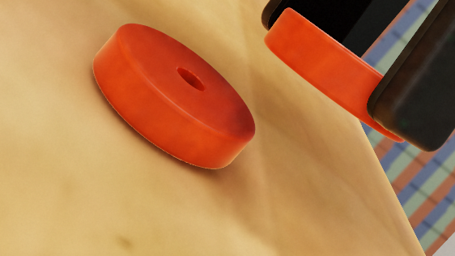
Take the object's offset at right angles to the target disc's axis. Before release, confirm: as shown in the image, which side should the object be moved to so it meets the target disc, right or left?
Left

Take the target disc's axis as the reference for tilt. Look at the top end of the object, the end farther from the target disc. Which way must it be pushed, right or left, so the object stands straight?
Right

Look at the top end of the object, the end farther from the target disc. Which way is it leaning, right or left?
Left

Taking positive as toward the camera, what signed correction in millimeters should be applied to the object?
-2.2 mm

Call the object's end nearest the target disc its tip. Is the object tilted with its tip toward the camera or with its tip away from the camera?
It's tilted 6.8° with its tip toward the camera.
